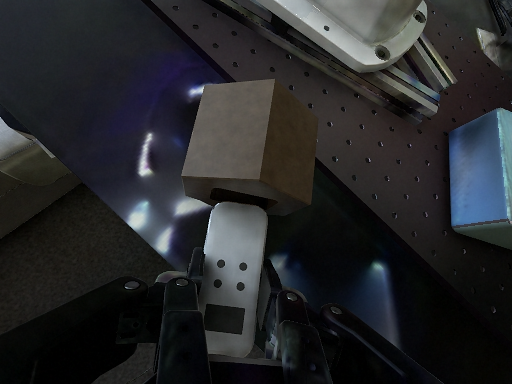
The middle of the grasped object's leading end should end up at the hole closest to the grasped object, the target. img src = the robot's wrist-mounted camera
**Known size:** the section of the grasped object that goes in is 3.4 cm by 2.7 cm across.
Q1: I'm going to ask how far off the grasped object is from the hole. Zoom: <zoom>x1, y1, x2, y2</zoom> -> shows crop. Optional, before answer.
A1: <zoom>150, 164, 370, 384</zoom>
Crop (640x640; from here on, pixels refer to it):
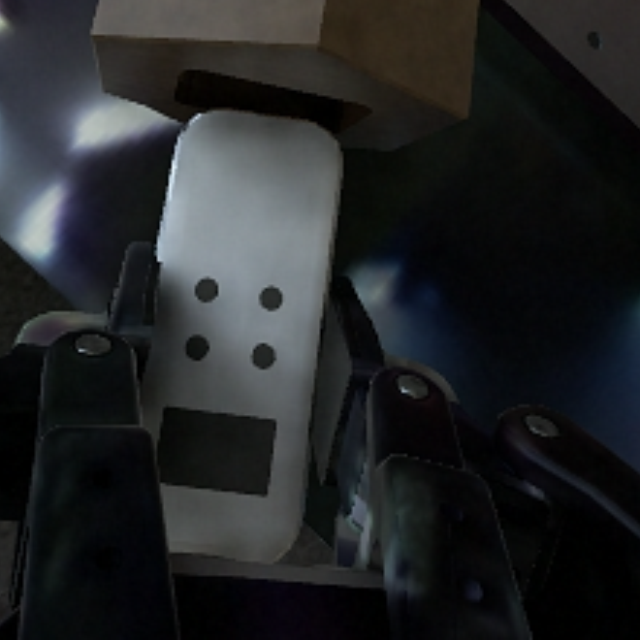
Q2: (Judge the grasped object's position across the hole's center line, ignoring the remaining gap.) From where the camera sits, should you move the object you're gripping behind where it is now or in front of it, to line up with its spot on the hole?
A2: In front
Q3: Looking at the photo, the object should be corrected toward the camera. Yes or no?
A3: Yes
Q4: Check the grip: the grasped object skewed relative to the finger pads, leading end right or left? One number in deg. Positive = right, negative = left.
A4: -1
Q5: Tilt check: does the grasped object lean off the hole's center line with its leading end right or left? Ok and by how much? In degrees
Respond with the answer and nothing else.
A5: Left, 1 degree
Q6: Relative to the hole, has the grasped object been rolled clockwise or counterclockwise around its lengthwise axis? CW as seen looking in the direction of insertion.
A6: Counterclockwise
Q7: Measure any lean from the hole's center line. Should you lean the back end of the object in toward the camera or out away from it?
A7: away
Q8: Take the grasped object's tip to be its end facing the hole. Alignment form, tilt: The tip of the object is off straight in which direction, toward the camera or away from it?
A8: The tip is off straight by 2° away from the camera.
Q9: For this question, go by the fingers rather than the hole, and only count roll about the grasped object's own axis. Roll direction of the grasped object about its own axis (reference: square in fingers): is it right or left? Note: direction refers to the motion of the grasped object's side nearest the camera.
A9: Left
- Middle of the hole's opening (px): (268, 105)
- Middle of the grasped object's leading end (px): (264, 125)
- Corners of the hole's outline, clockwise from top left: (181, 65), (380, 108), (335, 135), (172, 102)
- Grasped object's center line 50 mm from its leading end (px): (227, 369)
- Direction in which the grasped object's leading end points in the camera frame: [0.13, -0.94, 0.31]
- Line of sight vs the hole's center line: 76 degrees
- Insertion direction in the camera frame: [0.15, -0.95, 0.28]
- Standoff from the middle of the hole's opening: 2.0 mm
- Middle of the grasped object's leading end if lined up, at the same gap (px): (266, 114)
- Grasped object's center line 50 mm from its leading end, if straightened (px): (222, 368)
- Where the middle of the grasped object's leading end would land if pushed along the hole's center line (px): (266, 116)
